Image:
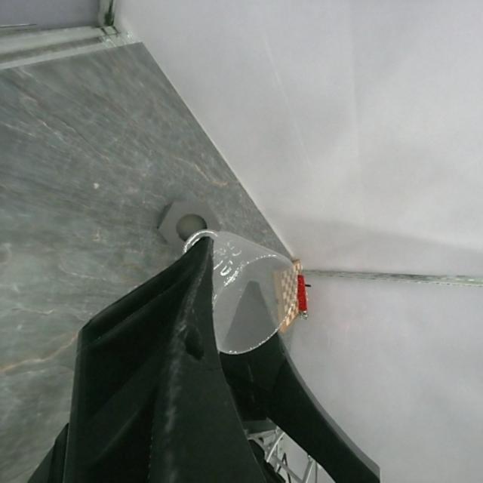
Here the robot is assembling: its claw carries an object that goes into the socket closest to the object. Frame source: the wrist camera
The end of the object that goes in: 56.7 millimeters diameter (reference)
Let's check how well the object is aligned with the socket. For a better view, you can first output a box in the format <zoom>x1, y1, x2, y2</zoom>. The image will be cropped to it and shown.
<zoom>130, 190, 290, 350</zoom>
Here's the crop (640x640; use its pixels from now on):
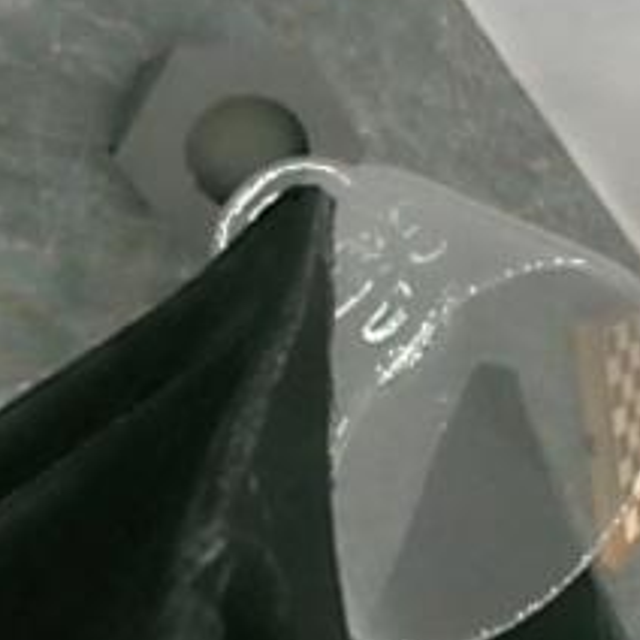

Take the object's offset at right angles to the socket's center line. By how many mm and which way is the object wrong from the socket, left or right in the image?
3.7 mm right

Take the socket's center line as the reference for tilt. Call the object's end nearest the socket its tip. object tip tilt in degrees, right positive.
-6

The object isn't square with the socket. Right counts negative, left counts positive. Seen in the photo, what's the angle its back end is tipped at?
-6°

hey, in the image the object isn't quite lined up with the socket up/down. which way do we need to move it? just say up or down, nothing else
up

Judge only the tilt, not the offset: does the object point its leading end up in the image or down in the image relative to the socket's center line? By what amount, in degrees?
down, 1°
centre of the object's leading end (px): x=305, y=242
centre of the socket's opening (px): x=250, y=154
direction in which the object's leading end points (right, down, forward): [-0.50, -0.24, 0.83]
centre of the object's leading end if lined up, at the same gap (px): x=292, y=228
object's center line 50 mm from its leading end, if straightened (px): x=345, y=309
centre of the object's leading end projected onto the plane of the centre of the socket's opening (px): x=258, y=164
